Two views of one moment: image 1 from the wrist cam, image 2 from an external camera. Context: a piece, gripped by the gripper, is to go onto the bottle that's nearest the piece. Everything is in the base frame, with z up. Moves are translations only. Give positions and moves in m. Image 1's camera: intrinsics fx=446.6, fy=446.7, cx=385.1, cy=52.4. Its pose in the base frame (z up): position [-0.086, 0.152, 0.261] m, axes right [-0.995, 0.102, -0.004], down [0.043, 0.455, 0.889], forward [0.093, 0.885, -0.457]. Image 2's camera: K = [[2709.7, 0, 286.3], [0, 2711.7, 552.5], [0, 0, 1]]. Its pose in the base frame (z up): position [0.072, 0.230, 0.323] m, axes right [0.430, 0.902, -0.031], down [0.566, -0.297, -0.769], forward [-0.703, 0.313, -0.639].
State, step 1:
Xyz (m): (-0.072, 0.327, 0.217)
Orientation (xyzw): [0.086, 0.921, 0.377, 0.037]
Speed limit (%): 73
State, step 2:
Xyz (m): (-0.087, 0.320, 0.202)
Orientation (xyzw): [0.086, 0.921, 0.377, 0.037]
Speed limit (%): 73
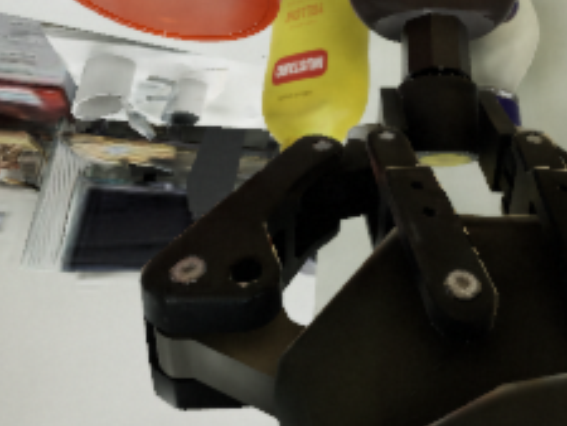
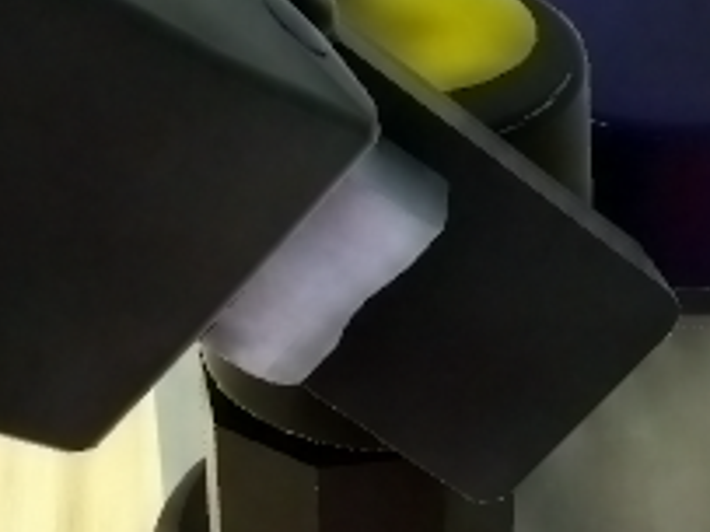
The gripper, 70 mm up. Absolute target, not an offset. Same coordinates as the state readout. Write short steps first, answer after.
Now at (-0.087, 0.320, 0.202)
Move by (0.000, 0.000, 0.070)
x: -0.087 + 0.000 = -0.087
y: 0.320 + 0.000 = 0.320
z: 0.202 + 0.070 = 0.272
Answer: (-0.087, 0.320, 0.272)

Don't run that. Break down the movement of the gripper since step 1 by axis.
(-0.015, -0.007, -0.015)

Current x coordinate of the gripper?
-0.087
